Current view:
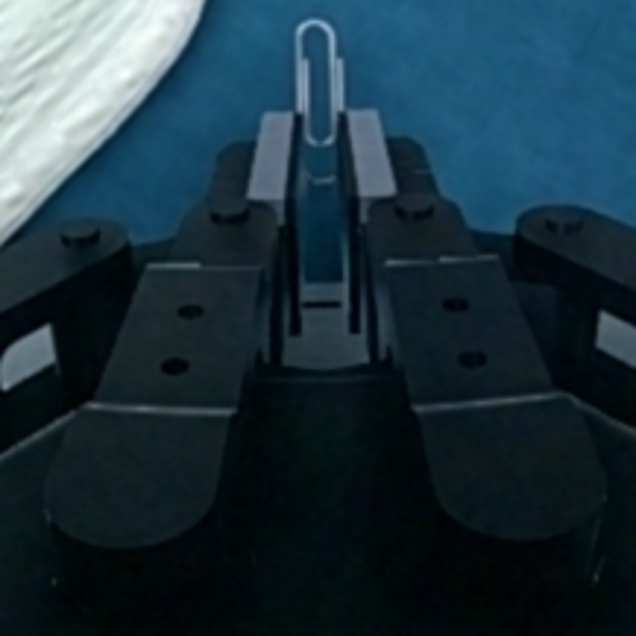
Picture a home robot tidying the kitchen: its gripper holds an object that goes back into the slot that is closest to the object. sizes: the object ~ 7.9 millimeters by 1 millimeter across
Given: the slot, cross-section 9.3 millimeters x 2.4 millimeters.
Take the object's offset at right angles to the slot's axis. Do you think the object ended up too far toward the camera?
No

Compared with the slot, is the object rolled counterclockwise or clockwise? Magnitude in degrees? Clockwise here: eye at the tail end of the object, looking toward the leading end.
Unclear from this view: probably between 11° clockwise and 19° counterclockwise. I'd look again from closer, or from another side.

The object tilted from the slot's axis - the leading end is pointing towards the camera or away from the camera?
Towards

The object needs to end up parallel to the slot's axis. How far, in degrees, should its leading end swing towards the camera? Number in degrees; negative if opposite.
-12

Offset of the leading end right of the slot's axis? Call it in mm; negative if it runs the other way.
1.6

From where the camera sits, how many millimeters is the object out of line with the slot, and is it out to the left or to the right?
1.6 mm, to the right

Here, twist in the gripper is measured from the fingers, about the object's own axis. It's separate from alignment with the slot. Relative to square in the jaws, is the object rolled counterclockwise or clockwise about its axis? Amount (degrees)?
Unclear from this view: somewhere between 6° clockwise and 25° counterclockwise. A closer look or another angle would help.
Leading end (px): (322,184)
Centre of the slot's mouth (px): (315,304)
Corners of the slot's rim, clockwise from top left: (289,301), (341,300), (342,307), (289,308)
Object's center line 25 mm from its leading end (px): (317,40)
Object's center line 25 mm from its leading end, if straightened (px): (319,45)
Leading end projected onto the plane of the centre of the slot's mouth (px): (324,292)
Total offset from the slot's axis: 4.8 mm
